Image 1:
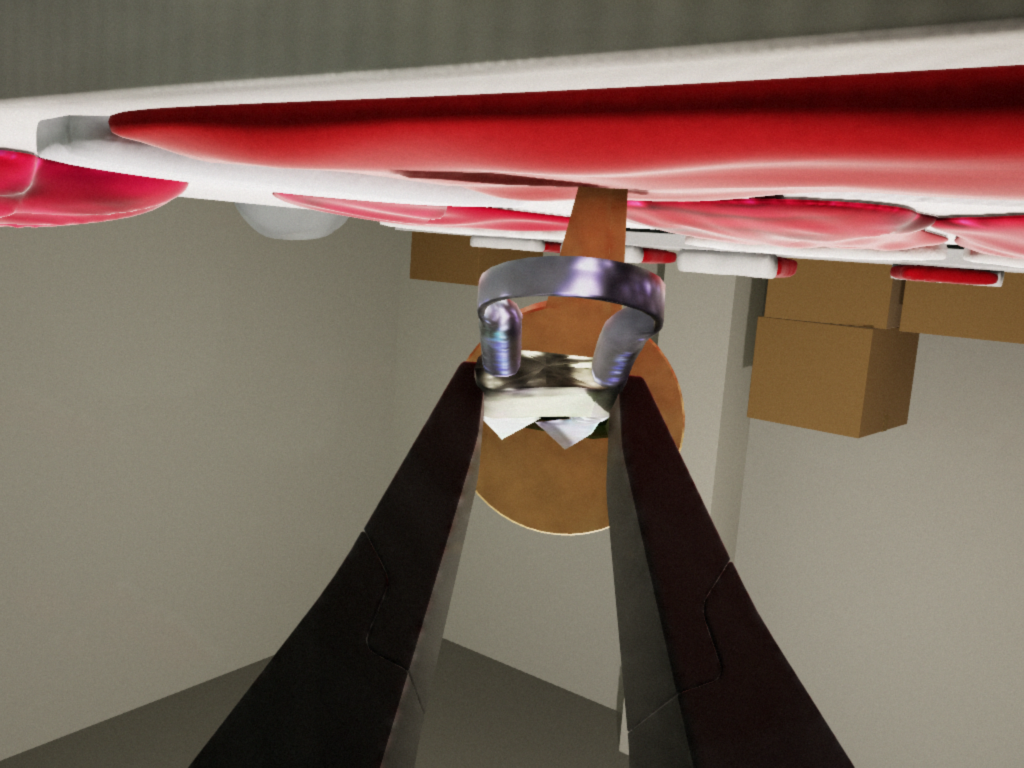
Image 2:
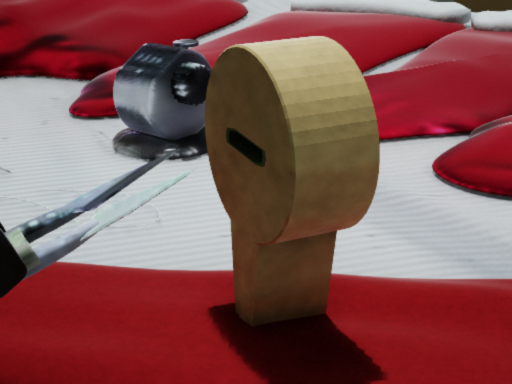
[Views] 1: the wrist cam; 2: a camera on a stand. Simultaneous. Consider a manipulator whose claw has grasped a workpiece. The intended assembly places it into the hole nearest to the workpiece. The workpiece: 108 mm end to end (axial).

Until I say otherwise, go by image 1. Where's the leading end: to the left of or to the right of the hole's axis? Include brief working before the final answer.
Leading end at (533, 444), hole at (566, 422)
Gap along the axis ≈ 19.8 mm
Pushed straight in, it lands at (536, 427)
Its miss has a component of 30.0 px to the left
Scale that way ≈ 4.14 px/mm
Offset = 30.0 / 4.14 = 7.2 mm
Answer: Left
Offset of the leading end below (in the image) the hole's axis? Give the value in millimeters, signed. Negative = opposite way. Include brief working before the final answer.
Leading end at (533, 444), hole at (566, 422)
Gap along the axis ≈ 19.8 mm
Pushed straight in, it lands at (536, 427)
Its miss has a component of 5.1 px toward the bottom of the picture
Scale that way ≈ 4.07 px/mm
Offset = 5.1 / 4.07 = 1.3 mm
Answer: 1.3
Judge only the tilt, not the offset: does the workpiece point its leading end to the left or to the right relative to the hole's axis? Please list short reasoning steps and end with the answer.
Leading end at (533, 444)
50 mm back along its center line: (545, 395)
If it were straight, that would be at (523, 508)
The difference has a component of 20.7 px to the right
At about 6.03 px/mm, that's 20.7 / 6.03 = 3.4 mm
Its rear end leans asin(3.4 / 50) = 4° that way, so its leading end points to the left
Answer: Left
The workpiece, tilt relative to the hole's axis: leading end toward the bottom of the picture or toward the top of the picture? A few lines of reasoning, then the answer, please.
Leading end at (533, 444)
50 mm back along its center line: (545, 395)
If it were straight, that would be at (523, 508)
The difference has a component of 108.8 px toward the top of the picture
At about 5.9 px/mm, that's 108.8 / 5.9 = 18.4 mm
Its rear end leans asin(18.4 / 50) = 22° that way, so its leading end points toward the bottom of the picture
Answer: Down
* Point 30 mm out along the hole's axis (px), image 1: (566, 449)
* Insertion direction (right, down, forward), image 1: [0.06, -0.15, 0.99]
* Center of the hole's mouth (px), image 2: (245, 146)
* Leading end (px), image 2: (190, 157)
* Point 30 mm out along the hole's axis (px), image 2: (145, 162)
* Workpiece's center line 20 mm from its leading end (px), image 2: (124, 194)
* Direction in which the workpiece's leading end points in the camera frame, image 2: [0.84, -0.49, 0.23]
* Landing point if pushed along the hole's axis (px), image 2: (256, 146)
